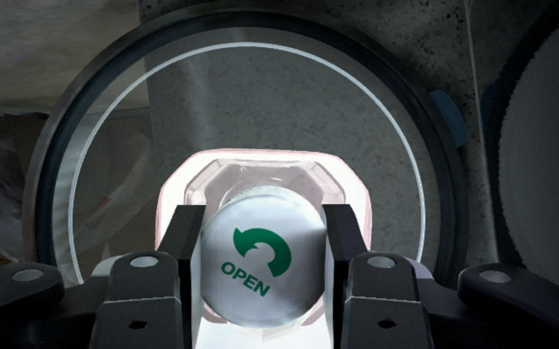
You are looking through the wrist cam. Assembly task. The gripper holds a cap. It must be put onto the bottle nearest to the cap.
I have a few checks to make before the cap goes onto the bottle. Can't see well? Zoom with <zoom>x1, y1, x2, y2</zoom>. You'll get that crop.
<zoom>110, 49, 410, 349</zoom>
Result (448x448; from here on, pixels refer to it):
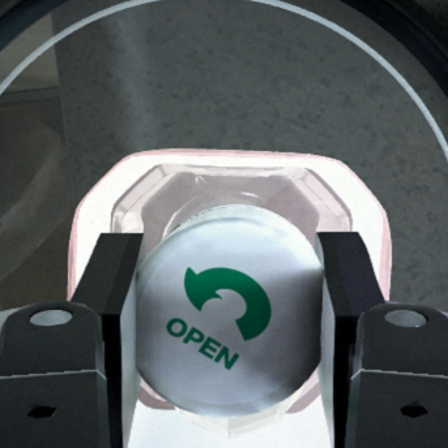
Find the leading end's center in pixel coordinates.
[233, 298]
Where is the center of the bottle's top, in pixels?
[232, 366]
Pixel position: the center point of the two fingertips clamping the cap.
[231, 287]
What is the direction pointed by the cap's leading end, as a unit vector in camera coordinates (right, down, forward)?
[-0.02, -0.03, 1.00]
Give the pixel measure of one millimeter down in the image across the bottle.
5.7
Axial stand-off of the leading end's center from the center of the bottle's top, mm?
Hard to tell when looking along the axis: about 0 to 8 mm. A look from the side would settle it.
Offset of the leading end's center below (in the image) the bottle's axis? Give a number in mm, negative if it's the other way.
-13
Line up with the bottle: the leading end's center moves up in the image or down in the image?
Down
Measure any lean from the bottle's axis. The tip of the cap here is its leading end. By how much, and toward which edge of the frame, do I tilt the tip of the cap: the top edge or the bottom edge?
2° toward the bottom edge
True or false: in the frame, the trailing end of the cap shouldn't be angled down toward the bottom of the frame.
True
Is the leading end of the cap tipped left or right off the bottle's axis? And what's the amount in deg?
Right, 1 degree
